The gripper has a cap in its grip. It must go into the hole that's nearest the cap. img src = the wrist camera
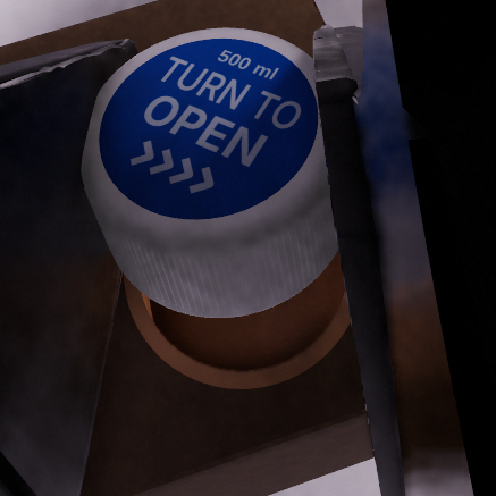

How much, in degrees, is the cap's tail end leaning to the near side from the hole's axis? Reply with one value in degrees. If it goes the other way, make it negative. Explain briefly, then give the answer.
If it were straight, the cap would be seen about 27° from end-on
It's seen about 34° from end-on
Its tail end leans 34 - 27 = 7° to the far side, so its leading end points to the near side
=> -7
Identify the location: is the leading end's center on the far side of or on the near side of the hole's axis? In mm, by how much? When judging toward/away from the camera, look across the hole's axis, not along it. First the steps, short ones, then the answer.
Leading end at [226, 195], hole at [242, 256]
Gap along the axis ≈ 30.0 mm
Pushed straight in, it lands at [249, 288]
Its miss has a component of 32.9 px to the near side
Scale that way ≈ 6.6 px/mm
Offset = 32.9 / 6.6 = 5.0 mm
=> Near side, 5.0 mm
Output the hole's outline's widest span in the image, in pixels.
212 px
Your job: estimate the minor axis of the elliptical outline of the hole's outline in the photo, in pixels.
206 px
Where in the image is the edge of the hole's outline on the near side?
[269, 366]
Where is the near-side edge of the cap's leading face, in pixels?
[256, 314]
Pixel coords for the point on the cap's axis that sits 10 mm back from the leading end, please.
[213, 145]
